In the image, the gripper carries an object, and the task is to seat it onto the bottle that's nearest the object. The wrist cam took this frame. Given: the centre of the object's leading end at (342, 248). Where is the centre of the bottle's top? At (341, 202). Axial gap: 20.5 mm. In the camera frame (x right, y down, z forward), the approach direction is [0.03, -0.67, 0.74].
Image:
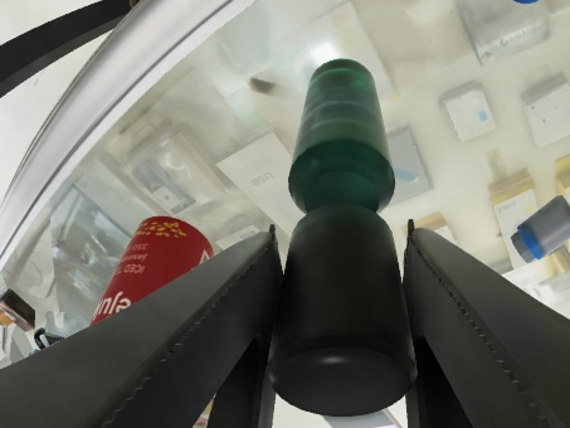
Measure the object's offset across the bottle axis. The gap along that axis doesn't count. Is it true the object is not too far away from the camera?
Yes
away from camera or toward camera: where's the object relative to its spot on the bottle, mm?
toward camera, 5 mm
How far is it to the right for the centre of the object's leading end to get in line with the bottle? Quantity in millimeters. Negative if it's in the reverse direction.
0
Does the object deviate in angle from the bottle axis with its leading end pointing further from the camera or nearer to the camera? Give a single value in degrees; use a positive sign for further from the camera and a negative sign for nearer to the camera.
+9
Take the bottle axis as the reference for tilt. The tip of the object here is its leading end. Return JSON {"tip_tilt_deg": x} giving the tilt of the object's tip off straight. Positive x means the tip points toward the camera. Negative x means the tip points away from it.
{"tip_tilt_deg": -9}
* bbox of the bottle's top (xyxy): [301, 168, 382, 231]
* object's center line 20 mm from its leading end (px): (341, 325)
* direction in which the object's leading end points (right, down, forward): [0.03, -0.55, 0.84]
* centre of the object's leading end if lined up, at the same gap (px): (341, 264)
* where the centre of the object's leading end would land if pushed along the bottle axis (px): (342, 186)
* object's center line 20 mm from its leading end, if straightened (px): (341, 336)
